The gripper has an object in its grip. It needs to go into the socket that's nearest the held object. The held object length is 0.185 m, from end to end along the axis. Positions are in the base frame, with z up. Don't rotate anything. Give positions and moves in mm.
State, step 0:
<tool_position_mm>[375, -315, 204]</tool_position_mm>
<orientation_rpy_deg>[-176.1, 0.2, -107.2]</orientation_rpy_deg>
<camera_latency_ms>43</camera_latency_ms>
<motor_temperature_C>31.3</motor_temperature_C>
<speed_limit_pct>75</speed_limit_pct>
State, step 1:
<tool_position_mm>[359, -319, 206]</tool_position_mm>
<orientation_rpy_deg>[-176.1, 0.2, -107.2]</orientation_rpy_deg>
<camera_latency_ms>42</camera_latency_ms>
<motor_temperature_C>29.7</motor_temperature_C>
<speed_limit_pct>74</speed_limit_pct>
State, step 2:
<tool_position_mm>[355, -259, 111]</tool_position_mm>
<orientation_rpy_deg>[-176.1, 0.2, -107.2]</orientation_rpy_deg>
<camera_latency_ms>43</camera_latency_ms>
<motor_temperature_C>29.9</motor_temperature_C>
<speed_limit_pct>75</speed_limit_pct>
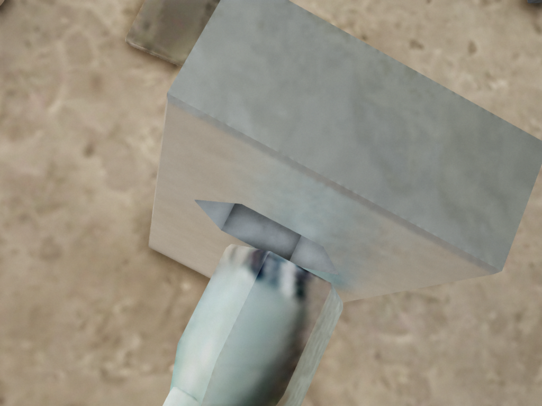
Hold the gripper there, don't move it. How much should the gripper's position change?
[0, 0, 0]
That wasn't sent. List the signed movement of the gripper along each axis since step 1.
[-4, 60, -95]
